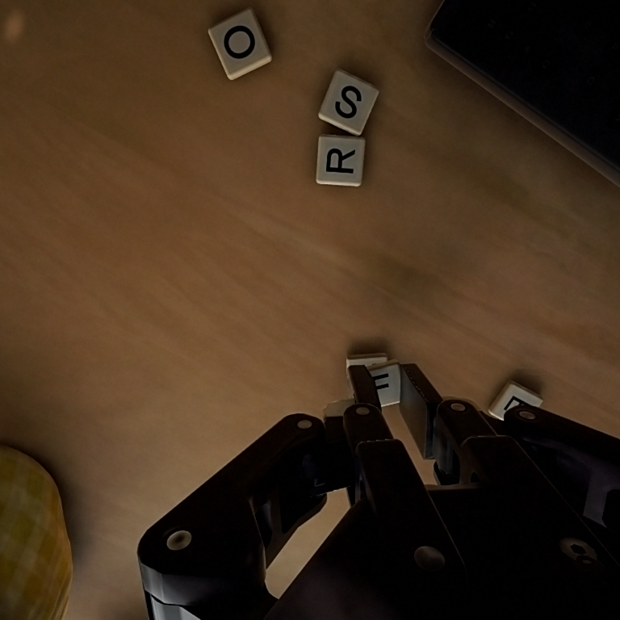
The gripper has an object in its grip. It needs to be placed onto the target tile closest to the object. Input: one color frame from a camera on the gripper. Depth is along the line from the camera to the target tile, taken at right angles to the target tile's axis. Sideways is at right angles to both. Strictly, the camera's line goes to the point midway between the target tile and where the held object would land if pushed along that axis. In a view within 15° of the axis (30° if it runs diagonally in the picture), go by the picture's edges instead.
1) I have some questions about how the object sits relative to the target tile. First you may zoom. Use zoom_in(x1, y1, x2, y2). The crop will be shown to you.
zoom_in(340, 310, 440, 410)
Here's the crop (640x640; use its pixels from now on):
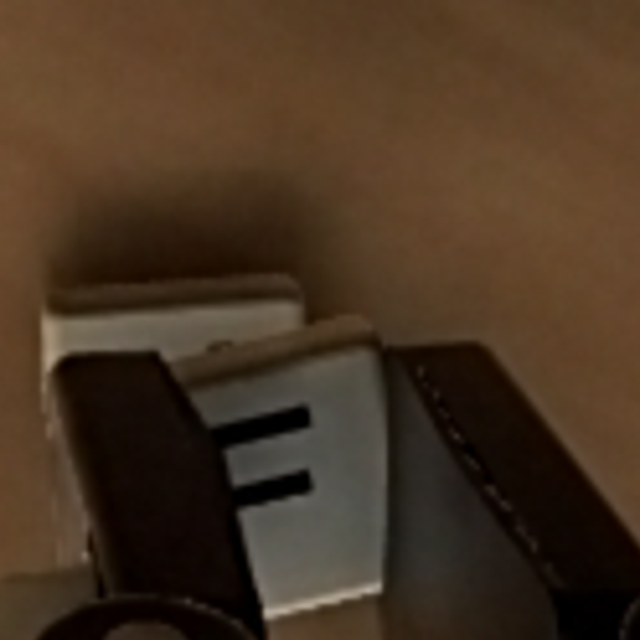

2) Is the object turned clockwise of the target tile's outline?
No.

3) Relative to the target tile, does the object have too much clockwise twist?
No.

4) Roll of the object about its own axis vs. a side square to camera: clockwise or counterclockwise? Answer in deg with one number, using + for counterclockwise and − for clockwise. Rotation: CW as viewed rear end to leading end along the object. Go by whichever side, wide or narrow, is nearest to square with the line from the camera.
-10

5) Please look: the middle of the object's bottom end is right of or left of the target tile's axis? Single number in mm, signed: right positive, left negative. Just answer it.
3.6

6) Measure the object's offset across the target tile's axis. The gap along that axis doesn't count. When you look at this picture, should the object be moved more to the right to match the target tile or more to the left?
left

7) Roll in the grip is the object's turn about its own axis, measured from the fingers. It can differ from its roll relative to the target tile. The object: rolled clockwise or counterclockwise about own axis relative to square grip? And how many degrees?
counterclockwise, 13 degrees

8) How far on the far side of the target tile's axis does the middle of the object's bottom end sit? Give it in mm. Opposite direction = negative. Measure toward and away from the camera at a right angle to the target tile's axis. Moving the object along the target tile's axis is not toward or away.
-0.5

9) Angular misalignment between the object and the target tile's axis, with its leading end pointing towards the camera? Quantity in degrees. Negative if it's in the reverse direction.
2

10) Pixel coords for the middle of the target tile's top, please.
(180, 419)

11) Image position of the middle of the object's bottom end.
(256, 465)

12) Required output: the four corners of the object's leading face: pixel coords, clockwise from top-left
(89, 373), (366, 305), (418, 554), (149, 619)

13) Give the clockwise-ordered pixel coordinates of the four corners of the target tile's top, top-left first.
(43, 305), (308, 286), (314, 531), (55, 550)

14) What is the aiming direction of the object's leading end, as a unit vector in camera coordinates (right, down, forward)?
[-0.03, -0.27, 0.96]

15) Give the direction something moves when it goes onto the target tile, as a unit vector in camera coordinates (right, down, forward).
[-0.02, -0.24, 0.97]

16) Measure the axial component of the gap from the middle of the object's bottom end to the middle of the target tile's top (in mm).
12.1 mm

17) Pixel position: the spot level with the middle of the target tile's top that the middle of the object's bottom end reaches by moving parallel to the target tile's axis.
(224, 395)

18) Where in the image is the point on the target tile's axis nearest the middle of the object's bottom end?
(209, 491)
